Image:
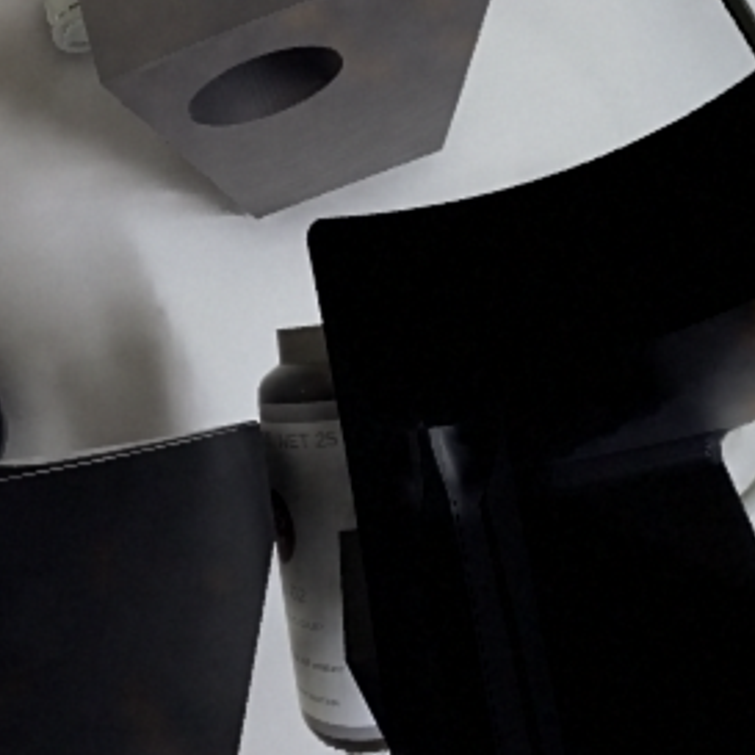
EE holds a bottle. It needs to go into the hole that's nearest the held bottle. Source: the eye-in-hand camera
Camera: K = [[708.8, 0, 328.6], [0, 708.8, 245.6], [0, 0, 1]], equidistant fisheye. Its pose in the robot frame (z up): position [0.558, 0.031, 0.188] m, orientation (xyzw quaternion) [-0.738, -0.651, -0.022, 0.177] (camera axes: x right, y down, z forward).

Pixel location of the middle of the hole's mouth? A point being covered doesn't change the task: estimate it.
(266, 88)
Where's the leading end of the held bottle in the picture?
(326, 324)
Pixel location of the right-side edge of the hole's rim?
(343, 61)
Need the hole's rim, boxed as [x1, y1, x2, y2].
[187, 46, 343, 125]
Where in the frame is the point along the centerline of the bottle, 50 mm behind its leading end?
(361, 622)
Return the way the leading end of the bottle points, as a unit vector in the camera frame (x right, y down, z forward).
[-0.11, -0.99, 0.11]
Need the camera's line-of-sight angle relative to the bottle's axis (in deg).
89.7°
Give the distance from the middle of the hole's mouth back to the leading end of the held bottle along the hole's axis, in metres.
0.0364 m
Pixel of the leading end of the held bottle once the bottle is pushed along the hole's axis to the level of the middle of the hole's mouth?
(250, 115)
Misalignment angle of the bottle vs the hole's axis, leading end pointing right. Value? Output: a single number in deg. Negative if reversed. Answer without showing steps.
13.7
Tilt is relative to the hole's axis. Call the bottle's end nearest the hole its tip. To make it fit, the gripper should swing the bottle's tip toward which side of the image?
Left
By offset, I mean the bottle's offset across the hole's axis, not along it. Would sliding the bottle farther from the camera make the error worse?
Yes
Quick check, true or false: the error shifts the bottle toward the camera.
False
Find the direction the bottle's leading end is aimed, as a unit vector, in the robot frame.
[-1.00, 0.01, 0.09]
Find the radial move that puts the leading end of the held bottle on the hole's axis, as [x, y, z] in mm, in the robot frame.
[-0.2, 0.9, 9.6]
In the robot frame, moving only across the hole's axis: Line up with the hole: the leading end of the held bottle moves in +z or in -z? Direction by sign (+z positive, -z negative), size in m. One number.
0.0096
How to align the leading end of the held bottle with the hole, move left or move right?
right
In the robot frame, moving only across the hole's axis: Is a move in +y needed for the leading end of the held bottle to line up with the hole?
yes
